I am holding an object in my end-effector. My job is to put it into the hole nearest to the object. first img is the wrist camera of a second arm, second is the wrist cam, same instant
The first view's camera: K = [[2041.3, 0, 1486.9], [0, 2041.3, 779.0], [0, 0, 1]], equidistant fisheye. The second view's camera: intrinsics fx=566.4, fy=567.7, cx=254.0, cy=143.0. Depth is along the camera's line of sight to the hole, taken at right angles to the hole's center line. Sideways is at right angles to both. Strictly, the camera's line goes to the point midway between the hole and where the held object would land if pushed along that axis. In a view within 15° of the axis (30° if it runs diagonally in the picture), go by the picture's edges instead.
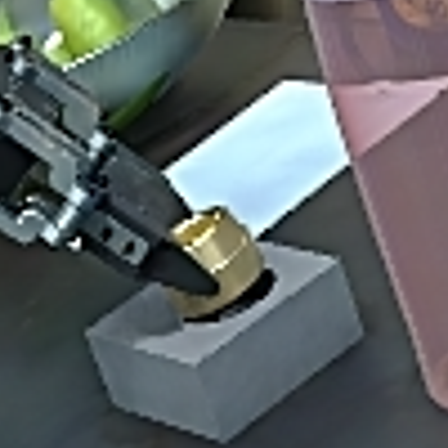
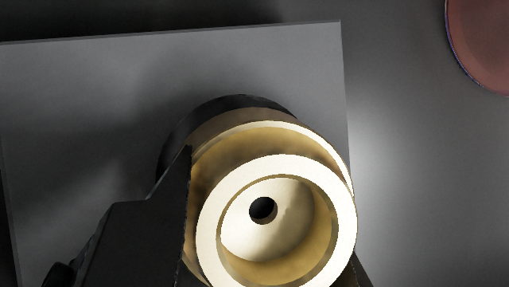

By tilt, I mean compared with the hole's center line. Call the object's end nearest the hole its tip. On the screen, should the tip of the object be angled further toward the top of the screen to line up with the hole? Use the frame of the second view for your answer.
No

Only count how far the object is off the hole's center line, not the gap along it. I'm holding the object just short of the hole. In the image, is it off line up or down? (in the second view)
down

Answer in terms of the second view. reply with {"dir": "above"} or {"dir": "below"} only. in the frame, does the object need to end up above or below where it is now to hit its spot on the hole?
{"dir": "above"}

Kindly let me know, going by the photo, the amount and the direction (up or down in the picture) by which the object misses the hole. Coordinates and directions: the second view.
Down, 1 mm

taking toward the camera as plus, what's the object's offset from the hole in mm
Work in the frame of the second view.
-2 mm

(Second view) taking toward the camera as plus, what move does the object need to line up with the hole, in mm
+2 mm

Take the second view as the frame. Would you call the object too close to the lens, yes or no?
No
